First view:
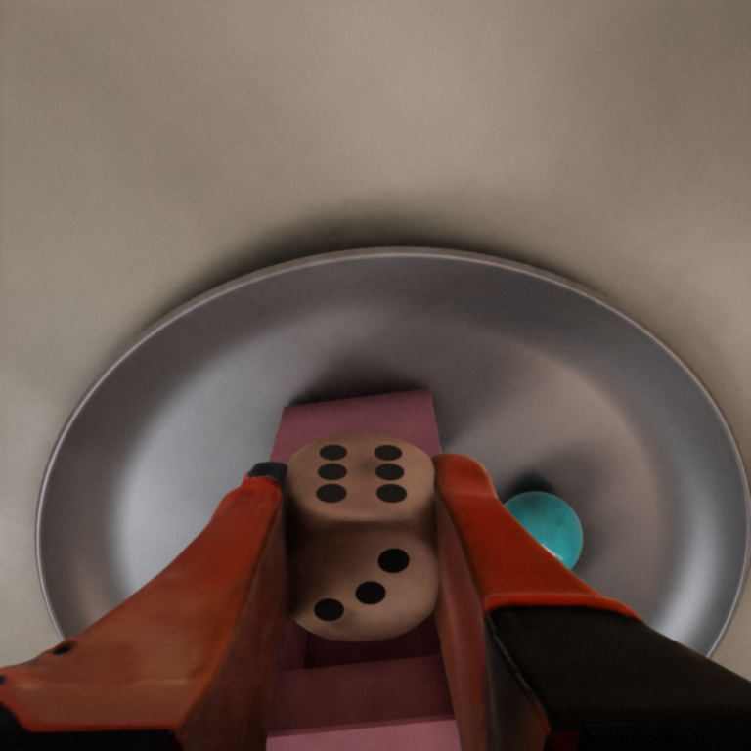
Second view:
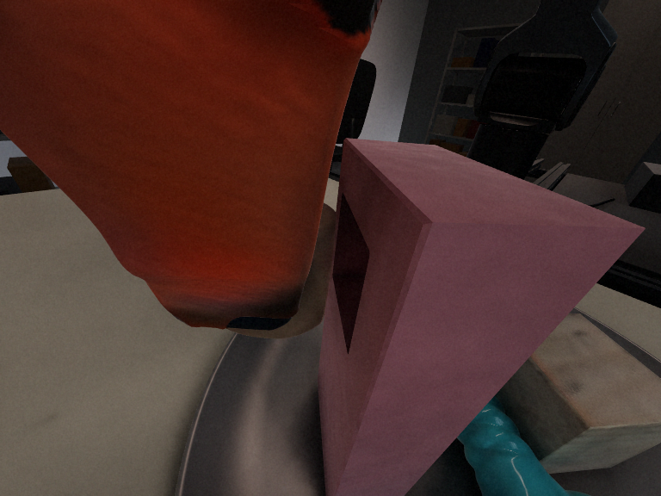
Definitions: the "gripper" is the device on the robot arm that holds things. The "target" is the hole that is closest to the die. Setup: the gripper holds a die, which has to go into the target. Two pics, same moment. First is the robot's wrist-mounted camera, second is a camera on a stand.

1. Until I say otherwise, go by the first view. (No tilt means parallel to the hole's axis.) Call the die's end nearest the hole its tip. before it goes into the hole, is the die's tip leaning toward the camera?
no
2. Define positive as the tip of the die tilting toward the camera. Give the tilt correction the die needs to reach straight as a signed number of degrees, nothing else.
4
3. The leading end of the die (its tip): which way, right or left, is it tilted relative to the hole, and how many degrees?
Left, 9°
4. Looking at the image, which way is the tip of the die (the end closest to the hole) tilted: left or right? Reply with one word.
left
